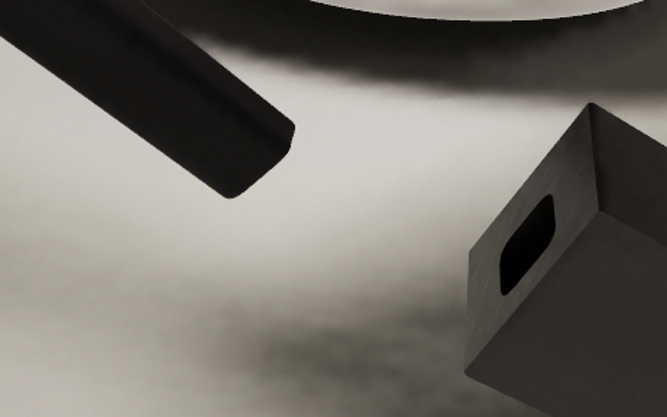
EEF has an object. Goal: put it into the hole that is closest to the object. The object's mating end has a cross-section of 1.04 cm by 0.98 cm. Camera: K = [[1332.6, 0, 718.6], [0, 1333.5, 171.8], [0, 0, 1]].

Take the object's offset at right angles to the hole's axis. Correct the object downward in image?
No
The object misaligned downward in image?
Yes
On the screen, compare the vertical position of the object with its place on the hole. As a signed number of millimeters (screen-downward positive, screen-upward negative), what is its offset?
+6 mm
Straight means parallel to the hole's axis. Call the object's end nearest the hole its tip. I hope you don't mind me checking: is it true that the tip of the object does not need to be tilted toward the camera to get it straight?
No
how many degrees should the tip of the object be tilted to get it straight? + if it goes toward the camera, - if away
+3°
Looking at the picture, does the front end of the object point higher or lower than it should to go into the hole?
lower
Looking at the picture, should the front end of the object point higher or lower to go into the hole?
higher
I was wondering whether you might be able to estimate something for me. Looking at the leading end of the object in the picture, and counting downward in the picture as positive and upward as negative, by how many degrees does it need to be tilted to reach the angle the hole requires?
-11°
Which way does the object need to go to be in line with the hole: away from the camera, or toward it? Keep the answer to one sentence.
It needs to go away from the camera.
